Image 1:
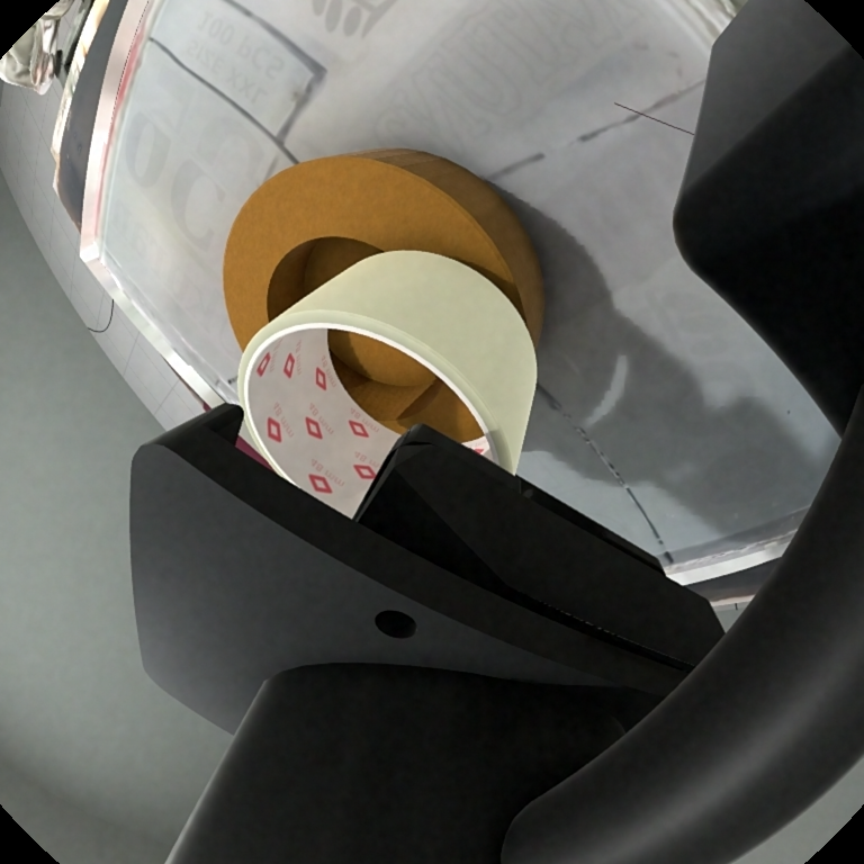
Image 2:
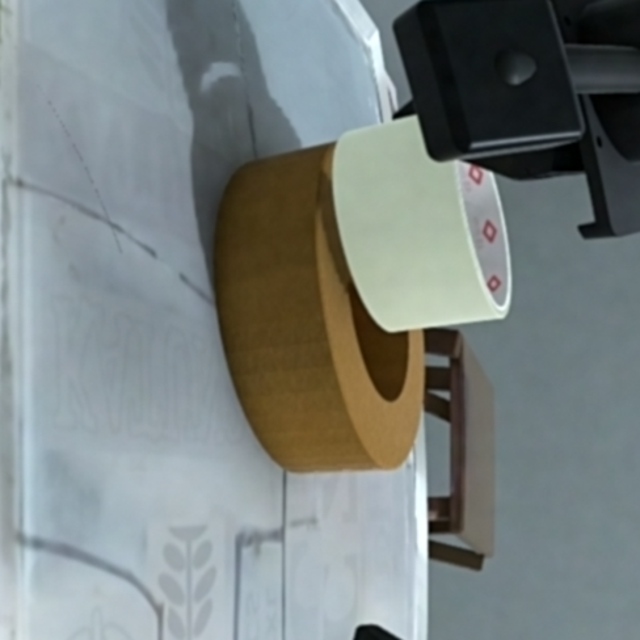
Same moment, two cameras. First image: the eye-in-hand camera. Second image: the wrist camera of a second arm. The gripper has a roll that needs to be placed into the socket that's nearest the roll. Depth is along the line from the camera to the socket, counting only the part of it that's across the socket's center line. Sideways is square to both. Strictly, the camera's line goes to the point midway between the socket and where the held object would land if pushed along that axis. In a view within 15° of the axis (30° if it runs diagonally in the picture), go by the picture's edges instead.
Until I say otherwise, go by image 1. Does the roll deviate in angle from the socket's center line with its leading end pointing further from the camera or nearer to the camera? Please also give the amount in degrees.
3 degrees further
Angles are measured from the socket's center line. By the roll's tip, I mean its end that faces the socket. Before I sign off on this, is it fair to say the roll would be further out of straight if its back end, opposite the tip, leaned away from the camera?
No
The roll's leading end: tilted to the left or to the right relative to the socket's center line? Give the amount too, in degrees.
1 degree left
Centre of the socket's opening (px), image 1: [347, 338]
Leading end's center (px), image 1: [418, 364]
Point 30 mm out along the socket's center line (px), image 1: [305, 379]
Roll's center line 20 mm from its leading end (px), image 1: [396, 395]
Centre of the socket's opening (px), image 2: [380, 303]
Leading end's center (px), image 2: [374, 230]
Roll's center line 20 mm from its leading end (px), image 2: [419, 222]
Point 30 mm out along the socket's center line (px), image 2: [446, 295]
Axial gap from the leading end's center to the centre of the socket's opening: 7.6 mm
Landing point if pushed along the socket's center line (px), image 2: [357, 233]
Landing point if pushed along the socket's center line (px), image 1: [426, 353]
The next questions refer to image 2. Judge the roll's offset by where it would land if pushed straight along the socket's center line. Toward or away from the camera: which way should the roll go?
Away from the camera
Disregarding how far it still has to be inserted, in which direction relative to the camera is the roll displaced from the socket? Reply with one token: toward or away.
toward
